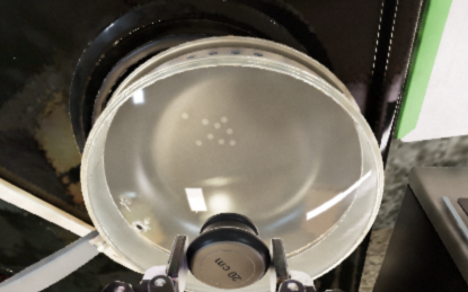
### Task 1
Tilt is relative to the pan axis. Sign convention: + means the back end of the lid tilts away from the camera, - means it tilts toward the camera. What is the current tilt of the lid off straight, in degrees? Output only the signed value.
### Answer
-3
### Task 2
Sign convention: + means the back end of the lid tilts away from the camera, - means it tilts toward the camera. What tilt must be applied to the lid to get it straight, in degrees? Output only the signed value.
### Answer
+3
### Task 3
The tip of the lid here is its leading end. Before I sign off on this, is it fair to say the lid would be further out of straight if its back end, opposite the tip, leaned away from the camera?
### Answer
No
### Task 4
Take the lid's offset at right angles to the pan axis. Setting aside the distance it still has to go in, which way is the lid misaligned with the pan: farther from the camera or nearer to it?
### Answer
Nearer
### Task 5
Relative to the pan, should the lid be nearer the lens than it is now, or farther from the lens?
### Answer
Farther
